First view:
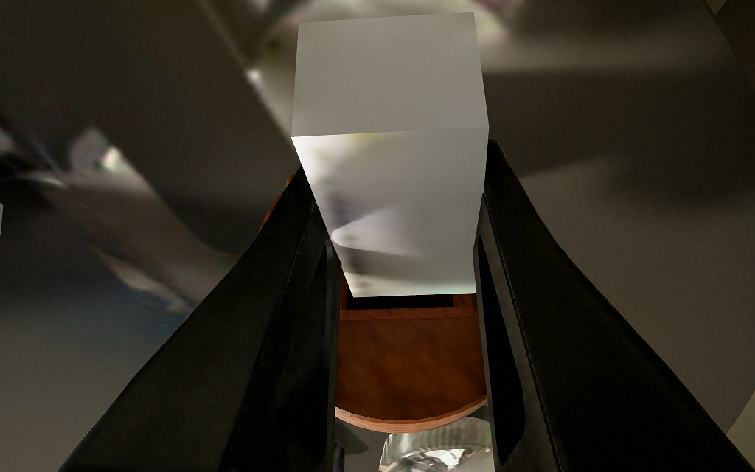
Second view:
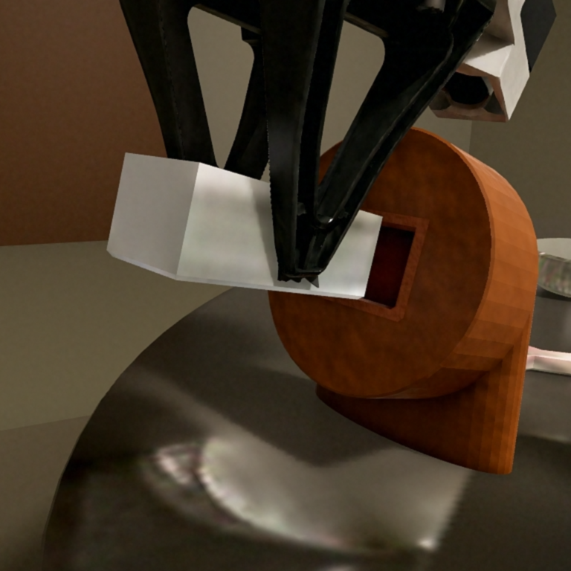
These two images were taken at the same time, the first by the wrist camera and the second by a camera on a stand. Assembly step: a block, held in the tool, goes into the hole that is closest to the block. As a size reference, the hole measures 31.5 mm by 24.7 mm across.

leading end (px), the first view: (411, 251)
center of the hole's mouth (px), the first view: (398, 265)
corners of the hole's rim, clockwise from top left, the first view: (341, 226), (451, 222), (458, 306), (341, 310)
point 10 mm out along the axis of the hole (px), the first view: (397, 251)
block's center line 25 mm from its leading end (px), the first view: (410, 203)
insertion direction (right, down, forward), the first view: [0.05, 0.40, 0.91]
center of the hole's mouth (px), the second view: (362, 258)
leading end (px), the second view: (332, 249)
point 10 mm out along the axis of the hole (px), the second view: (342, 253)
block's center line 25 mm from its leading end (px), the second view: (273, 237)
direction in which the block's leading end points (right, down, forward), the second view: [0.69, 0.08, 0.72]
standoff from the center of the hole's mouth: 10.7 mm
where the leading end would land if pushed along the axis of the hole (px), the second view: (354, 255)
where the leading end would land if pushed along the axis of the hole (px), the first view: (411, 266)
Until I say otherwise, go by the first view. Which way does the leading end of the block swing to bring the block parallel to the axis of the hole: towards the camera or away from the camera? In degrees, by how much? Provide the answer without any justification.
3 degrees away
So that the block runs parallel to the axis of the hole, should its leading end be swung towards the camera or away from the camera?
away
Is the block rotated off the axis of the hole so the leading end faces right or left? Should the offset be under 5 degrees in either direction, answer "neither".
neither
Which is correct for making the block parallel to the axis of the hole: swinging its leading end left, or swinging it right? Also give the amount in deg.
1 degree left
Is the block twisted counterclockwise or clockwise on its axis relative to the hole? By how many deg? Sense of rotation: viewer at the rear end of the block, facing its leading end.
0 degrees
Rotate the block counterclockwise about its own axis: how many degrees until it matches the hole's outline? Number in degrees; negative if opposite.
0
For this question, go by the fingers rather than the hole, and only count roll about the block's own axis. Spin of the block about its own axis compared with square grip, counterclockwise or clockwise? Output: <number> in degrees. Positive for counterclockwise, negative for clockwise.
1
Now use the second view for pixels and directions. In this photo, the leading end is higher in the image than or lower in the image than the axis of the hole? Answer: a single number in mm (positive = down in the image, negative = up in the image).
-0.3
